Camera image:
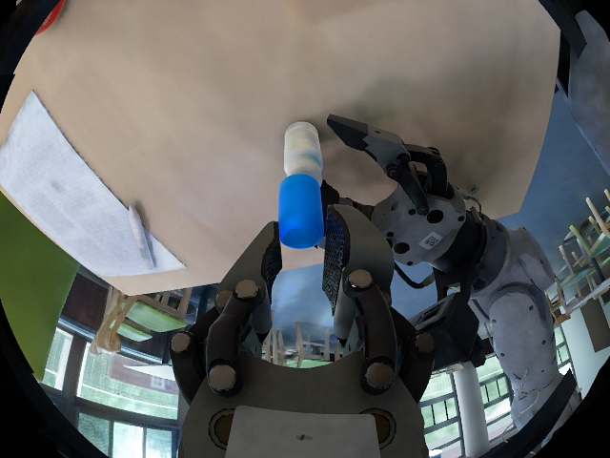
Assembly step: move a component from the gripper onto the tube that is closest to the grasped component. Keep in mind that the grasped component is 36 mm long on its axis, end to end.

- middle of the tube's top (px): (304, 182)
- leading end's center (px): (299, 189)
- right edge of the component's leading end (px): (320, 188)
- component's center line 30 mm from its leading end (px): (300, 229)
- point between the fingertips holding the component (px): (302, 224)
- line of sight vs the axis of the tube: 40 degrees
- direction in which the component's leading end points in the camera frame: [-0.04, -0.80, 0.60]
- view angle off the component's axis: 44 degrees
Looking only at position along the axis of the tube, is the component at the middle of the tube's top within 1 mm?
no
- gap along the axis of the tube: 5 mm
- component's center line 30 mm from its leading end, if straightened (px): (301, 227)
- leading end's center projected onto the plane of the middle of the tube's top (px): (299, 183)
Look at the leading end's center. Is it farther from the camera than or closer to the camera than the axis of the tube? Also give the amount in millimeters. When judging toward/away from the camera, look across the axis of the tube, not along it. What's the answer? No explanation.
0 mm
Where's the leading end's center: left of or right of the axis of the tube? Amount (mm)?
left, 3 mm
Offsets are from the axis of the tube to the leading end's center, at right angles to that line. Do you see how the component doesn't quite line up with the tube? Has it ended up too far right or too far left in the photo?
It's ended up too far left.
